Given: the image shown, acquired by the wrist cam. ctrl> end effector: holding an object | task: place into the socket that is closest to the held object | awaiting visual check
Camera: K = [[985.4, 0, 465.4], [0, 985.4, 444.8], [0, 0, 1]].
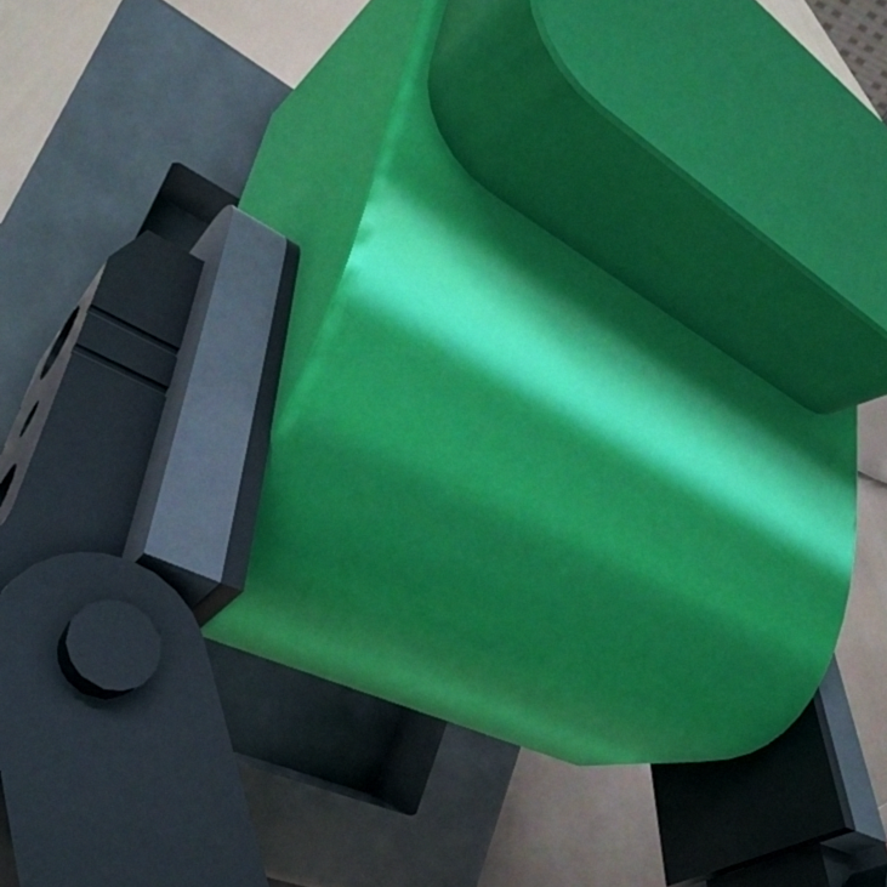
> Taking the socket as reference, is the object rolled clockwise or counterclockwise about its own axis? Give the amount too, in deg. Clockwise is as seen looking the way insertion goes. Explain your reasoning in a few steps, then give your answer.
Across its leading end, its midline runs from [193, 322] to [609, 534]
Matched to the socket, that would run from [195, 318] to [608, 538]
So it's rolled about 1° counterclockwise
=> Counterclockwise, 1 degree

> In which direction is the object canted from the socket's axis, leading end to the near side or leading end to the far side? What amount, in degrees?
Near side, 7 degrees

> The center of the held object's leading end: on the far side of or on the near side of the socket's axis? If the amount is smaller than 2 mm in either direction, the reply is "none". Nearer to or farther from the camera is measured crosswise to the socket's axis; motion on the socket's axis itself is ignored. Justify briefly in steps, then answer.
Leading end at [427, 441], socket at [300, 503]
Gap along the axis ≈ 14.4 mm
Pushed straight in, it lands at [373, 448]
Its miss has a component of 77.4 px to the far side
Scale that way ≈ 7.0 px/mm
Offset = 77.4 / 7.0 = 11.1 mm
=> Far side

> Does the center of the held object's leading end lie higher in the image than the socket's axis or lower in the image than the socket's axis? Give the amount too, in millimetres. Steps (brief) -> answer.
Leading end at [427, 441], socket at [300, 503]
Gap along the axis ≈ 14.4 mm
Pushed straight in, it lands at [373, 448]
Its miss has a component of 49.0 px toward the top of the picture
Scale that way ≈ 7.65 px/mm
Offset = 49.0 / 7.65 = 6.4 mm
=> Higher, 6.4 mm
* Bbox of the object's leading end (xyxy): [91, 112, 632, 768]
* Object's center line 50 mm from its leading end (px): [768, 276]
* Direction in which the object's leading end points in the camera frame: [-0.60, 0.27, 0.75]
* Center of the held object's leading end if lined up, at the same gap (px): [348, 502]
